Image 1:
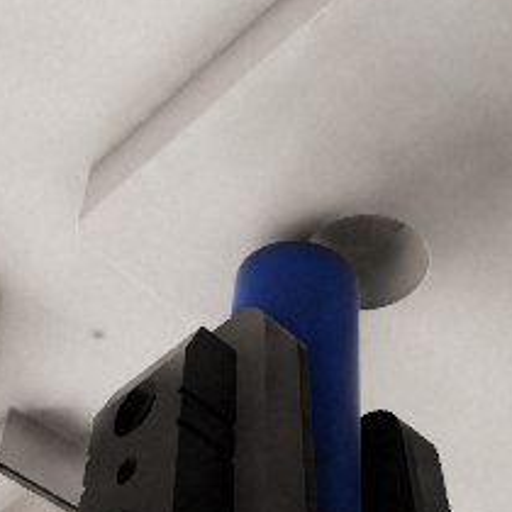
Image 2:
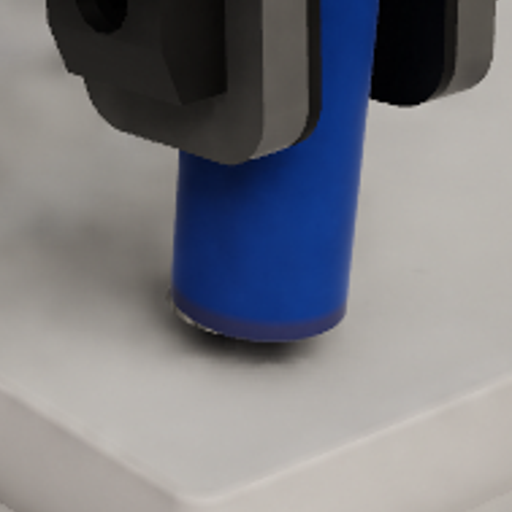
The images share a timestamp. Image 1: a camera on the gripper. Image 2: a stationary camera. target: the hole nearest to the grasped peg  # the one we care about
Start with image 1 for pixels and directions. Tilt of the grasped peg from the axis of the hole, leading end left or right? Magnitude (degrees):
right, 4°

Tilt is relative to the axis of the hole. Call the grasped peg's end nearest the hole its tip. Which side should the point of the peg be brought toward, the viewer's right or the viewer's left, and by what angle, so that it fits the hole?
The viewer's left, 4°

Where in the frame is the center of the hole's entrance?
(364, 264)

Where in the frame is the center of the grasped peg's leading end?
(296, 284)

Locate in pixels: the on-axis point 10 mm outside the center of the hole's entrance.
(370, 316)

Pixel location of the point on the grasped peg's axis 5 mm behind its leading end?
(294, 311)

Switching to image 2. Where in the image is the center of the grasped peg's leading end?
(257, 302)

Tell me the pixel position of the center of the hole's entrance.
(253, 301)

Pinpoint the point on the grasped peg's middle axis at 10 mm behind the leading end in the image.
(265, 207)

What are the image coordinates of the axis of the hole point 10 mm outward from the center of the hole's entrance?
(258, 209)

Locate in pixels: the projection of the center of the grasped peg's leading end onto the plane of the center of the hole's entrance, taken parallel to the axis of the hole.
(254, 341)

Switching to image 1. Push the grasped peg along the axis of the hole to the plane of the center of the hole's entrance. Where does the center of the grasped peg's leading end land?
(295, 263)
